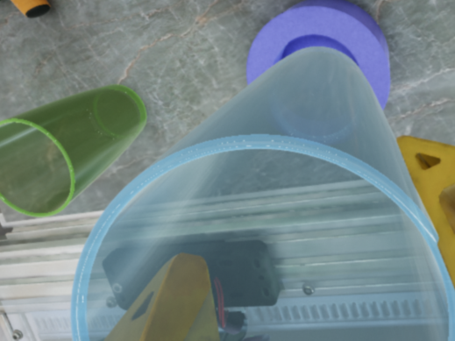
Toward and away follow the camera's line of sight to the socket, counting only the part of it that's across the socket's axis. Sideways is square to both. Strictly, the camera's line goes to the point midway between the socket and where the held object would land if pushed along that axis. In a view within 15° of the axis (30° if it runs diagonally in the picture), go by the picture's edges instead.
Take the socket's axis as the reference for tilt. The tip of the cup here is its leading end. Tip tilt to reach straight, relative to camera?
8° toward the camera.

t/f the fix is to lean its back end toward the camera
false

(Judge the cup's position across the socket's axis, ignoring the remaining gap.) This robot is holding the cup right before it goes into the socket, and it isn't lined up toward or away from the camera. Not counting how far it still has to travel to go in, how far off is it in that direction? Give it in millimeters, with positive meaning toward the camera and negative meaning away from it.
+9 mm

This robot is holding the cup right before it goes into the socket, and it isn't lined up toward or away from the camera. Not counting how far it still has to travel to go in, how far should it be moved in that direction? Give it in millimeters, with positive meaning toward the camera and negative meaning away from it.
-9 mm

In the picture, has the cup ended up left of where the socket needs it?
No

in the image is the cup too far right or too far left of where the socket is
too far right

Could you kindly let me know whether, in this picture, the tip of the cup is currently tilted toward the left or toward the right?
The tip is tilted toward the left.

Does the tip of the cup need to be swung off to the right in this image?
Yes.
